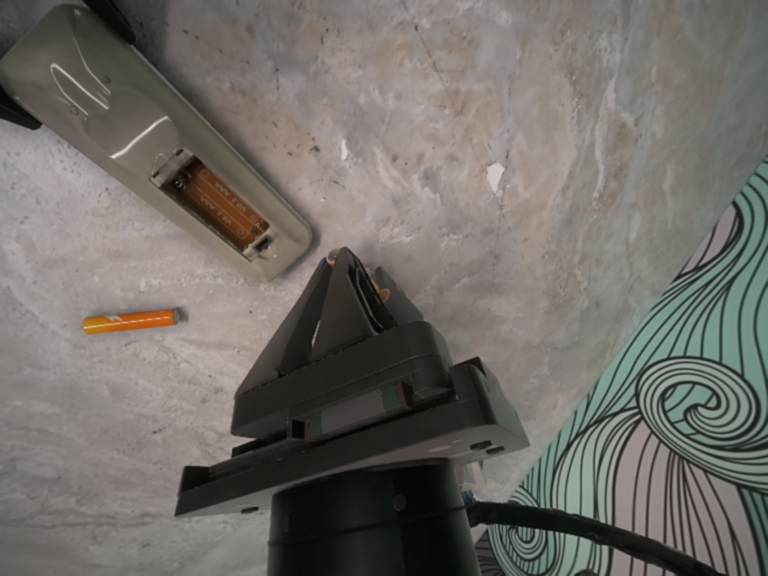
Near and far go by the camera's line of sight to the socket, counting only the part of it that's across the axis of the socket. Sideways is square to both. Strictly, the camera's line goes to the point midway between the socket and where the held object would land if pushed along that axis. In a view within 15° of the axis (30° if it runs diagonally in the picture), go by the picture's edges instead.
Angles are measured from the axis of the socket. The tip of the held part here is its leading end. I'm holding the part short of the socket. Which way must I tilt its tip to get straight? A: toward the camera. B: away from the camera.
A
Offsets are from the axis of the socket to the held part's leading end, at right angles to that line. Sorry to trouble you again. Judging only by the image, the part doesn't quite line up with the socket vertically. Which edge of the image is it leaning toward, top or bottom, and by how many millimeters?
Bottom, 2 mm
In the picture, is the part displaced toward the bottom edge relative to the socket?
Yes
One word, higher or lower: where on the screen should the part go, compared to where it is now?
higher
